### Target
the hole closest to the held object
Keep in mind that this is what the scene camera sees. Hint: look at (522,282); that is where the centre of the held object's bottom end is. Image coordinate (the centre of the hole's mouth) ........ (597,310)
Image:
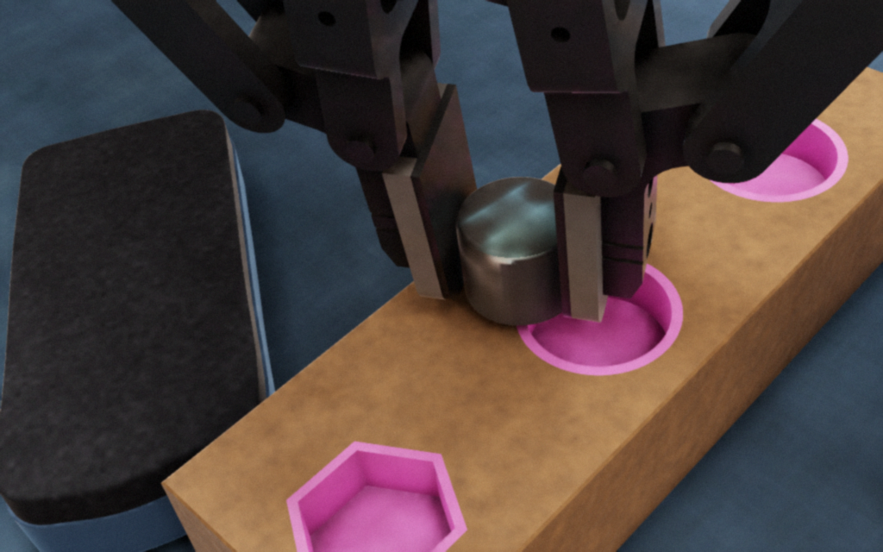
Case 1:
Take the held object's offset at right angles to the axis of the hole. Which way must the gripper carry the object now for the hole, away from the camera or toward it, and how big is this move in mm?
Toward the camera, 5.9 mm.
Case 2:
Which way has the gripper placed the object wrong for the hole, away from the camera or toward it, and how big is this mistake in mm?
Away from the camera, 5.9 mm.
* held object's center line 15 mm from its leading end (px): (517,226)
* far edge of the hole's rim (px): (593,259)
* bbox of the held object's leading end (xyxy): [465, 242, 580, 326]
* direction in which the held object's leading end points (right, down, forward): [0.11, 0.69, 0.71]
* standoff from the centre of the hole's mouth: 2.4 mm
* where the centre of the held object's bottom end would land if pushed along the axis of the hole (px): (522,291)
